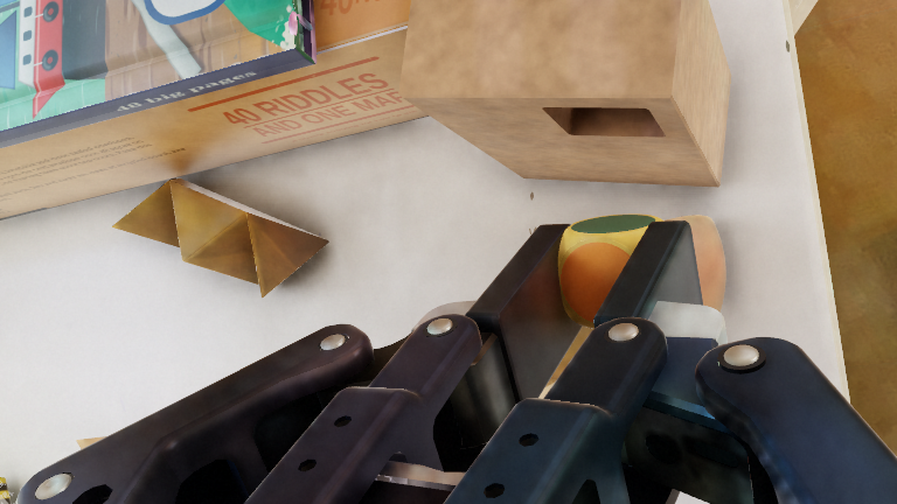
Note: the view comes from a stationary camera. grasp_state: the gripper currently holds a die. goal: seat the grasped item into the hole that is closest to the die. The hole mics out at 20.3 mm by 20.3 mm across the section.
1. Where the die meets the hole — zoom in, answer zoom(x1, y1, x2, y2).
zoom(500, 80, 740, 320)
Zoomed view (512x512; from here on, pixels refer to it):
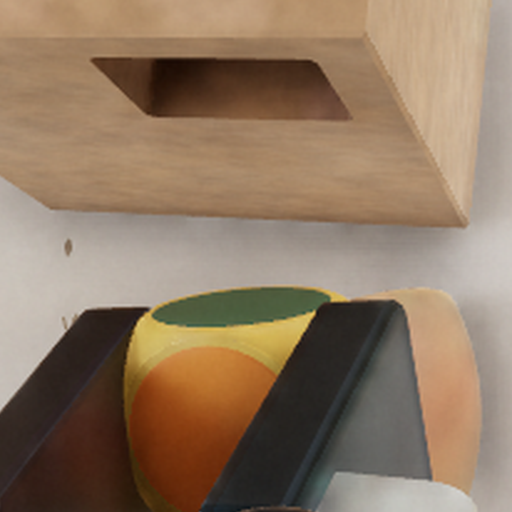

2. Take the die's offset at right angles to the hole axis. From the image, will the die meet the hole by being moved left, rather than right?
Yes

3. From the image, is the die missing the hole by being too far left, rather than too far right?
No

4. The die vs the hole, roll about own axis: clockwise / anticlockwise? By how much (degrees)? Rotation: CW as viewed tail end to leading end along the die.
5° anticlockwise

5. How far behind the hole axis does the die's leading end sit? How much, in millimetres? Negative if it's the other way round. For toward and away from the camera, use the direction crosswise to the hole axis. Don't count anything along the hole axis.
3.9

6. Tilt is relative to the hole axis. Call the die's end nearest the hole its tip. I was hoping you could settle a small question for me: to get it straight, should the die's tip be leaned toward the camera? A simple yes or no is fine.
No

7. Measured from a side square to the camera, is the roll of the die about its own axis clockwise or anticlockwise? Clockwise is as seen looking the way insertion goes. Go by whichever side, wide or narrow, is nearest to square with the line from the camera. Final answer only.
anticlockwise

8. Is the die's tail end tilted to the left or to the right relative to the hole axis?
right

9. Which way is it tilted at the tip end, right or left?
left
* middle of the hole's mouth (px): [224, 90]
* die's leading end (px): [240, 306]
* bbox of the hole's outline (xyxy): [86, 57, 355, 121]
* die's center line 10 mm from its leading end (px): [250, 410]
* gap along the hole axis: 19.1 mm
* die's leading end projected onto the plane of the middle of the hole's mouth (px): [263, 104]
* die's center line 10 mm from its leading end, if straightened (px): [228, 413]
